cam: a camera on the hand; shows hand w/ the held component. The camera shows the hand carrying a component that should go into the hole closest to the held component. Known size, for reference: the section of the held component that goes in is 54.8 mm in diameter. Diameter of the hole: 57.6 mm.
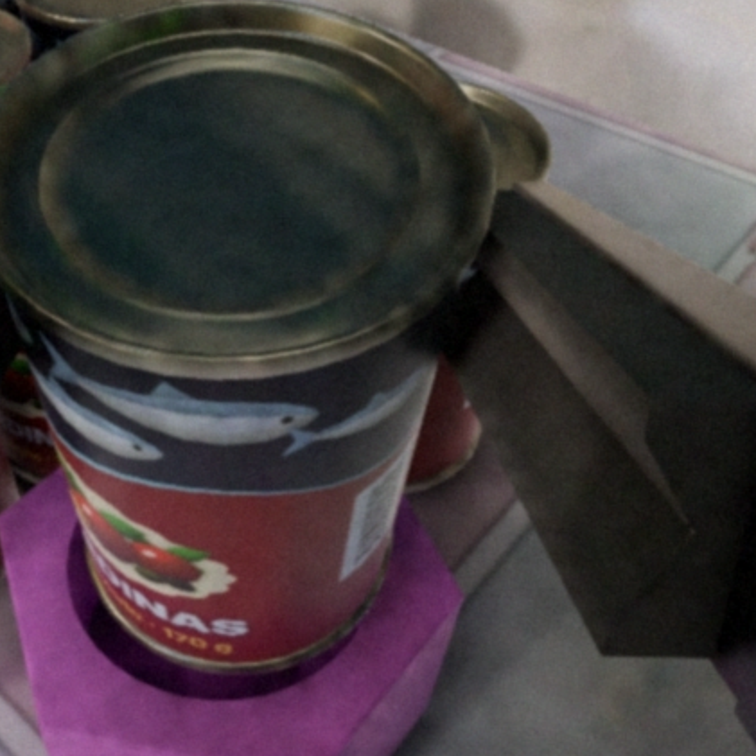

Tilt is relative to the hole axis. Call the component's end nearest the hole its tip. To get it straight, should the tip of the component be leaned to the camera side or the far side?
Lean it 10° to the camera side.
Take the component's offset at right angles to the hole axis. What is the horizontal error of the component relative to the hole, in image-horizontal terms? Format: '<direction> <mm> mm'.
right 3 mm
